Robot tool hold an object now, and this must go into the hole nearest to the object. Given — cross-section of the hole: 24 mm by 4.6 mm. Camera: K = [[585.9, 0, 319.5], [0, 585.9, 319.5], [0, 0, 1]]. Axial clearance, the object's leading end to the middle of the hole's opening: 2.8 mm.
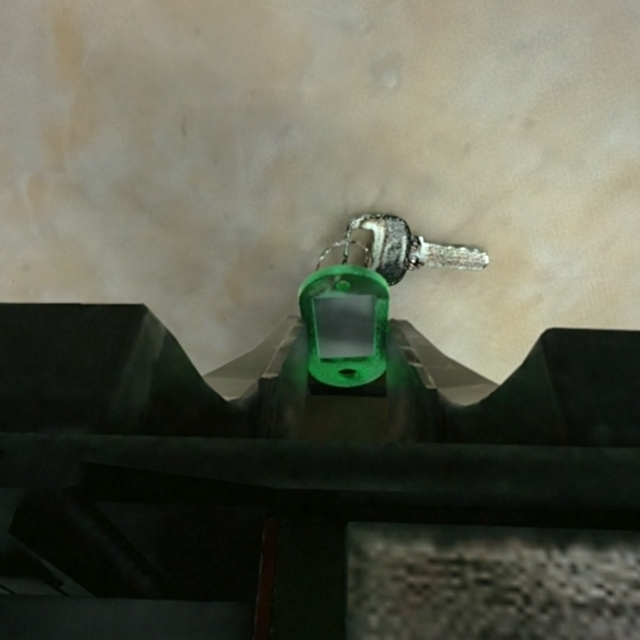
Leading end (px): (348, 383)
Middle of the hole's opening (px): (347, 390)
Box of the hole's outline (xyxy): [306, 383, 388, 397]
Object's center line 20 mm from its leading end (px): (346, 343)
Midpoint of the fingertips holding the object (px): (346, 313)
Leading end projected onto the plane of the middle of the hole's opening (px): (348, 389)

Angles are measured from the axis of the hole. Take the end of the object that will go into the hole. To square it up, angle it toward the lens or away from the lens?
Toward the lens

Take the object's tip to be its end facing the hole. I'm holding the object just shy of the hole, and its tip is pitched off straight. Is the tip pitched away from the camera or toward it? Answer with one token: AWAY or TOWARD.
AWAY

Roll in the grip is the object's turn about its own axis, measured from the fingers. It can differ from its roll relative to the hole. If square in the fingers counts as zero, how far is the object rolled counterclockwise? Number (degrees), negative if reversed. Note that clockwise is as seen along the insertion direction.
3

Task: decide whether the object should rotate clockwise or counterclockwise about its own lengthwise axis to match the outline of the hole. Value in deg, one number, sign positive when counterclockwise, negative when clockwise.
-6

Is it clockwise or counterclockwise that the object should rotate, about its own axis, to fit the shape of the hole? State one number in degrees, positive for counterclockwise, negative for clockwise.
-6

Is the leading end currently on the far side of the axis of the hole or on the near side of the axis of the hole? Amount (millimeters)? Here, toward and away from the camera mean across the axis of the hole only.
0.3 mm to the far side

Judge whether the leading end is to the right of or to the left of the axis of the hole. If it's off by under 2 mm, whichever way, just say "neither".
neither
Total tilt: 4°
